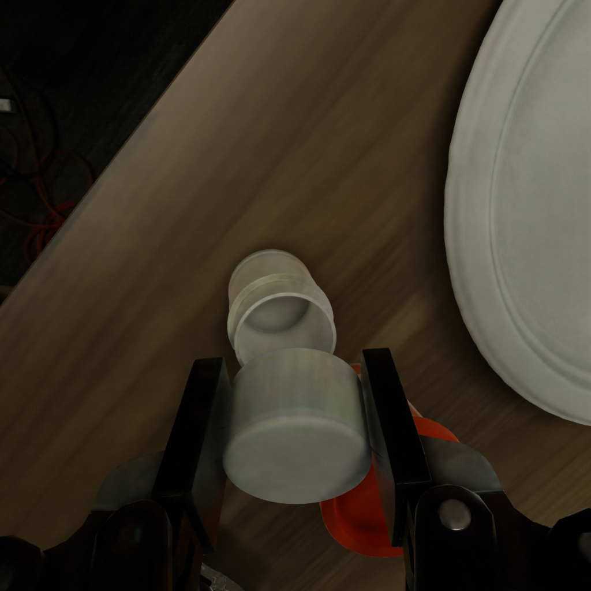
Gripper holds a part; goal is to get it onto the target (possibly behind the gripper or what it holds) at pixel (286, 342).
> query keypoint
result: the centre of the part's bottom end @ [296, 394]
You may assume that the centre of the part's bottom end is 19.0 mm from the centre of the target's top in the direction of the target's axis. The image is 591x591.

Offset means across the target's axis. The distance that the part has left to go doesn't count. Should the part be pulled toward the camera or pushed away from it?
pulled
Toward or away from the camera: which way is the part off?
Away from the camera
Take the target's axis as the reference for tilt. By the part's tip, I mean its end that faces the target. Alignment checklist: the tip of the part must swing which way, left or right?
left
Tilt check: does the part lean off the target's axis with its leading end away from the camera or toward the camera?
Toward
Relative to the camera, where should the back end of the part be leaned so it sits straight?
Toward the camera
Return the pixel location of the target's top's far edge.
[299, 385]
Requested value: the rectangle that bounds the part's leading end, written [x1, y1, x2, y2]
[230, 347, 361, 434]
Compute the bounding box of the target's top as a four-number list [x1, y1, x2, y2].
[234, 292, 336, 387]
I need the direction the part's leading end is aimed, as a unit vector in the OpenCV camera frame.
[-0.01, -0.61, 0.79]
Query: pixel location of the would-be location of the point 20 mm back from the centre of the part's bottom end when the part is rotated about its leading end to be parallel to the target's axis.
[311, 446]
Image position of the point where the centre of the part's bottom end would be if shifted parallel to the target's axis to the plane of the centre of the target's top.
[286, 359]
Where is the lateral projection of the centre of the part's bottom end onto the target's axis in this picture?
[297, 375]
